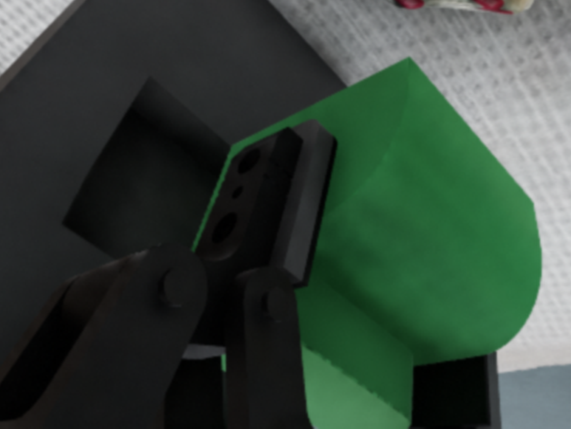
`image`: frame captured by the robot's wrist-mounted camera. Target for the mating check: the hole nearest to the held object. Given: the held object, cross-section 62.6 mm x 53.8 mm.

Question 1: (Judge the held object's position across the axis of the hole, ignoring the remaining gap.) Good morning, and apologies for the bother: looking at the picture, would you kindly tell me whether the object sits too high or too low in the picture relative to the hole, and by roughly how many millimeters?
Too low, by 30.4 mm
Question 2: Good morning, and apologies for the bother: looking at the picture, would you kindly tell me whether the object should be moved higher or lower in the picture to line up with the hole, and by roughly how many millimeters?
Higher, by 30.4 mm
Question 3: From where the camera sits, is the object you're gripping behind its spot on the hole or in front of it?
Behind
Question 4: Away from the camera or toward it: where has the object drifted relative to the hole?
Away from it
